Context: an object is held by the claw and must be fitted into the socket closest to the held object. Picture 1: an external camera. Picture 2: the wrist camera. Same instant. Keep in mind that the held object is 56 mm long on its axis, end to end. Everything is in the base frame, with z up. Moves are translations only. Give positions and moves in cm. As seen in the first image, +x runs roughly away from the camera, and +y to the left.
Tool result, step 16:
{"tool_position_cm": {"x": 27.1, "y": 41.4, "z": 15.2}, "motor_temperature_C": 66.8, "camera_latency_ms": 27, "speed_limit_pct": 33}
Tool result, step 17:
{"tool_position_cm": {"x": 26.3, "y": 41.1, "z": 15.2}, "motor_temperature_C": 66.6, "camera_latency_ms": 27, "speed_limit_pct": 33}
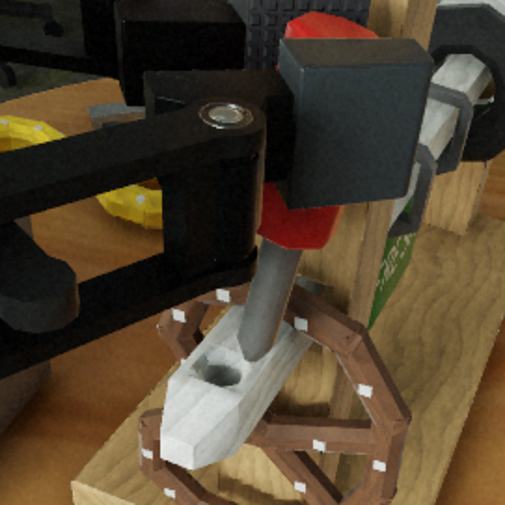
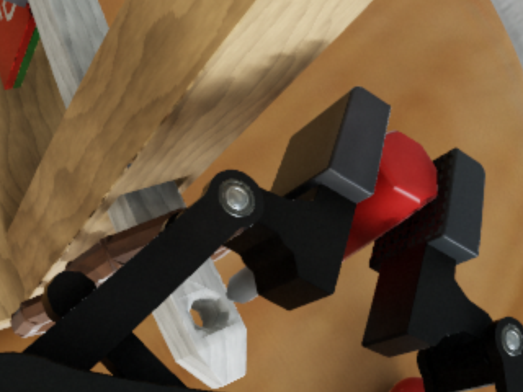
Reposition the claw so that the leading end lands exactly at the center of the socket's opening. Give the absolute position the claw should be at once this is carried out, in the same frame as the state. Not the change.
{"x": 26.4, "y": 41.6, "z": 14.8}
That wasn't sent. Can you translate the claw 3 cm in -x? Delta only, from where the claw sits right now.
{"x": -3.0, "y": 0.0, "z": 0.0}
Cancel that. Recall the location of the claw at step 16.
{"x": 27.1, "y": 41.4, "z": 15.2}
